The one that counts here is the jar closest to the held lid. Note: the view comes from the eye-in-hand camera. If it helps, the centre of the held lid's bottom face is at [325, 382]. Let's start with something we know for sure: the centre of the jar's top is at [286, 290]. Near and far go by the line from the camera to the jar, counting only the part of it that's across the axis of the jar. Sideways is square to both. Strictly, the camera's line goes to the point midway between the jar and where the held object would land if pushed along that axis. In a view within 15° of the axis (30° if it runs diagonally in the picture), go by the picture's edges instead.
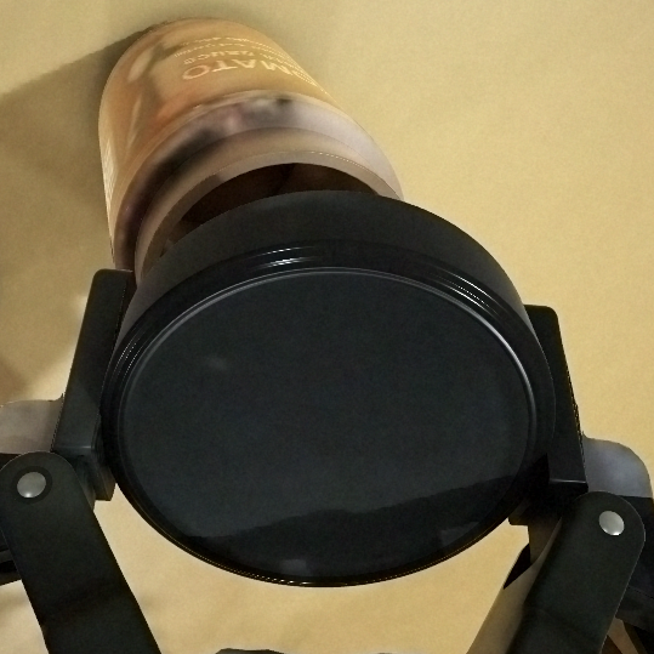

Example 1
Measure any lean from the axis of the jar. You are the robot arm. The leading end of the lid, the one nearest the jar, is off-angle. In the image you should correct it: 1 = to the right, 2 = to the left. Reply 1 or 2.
2
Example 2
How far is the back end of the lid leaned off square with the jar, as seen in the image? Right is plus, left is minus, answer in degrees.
-14°
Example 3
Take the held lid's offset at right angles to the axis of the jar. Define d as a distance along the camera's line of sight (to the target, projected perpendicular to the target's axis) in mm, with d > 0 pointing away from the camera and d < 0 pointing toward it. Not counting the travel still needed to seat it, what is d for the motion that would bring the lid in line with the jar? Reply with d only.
5.5
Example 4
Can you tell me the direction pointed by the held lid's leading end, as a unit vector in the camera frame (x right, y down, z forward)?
[-0.01, -0.58, 0.81]
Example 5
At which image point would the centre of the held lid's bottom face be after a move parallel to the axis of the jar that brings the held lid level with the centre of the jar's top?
[273, 273]
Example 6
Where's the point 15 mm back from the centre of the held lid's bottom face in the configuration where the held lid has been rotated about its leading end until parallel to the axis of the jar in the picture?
[350, 435]
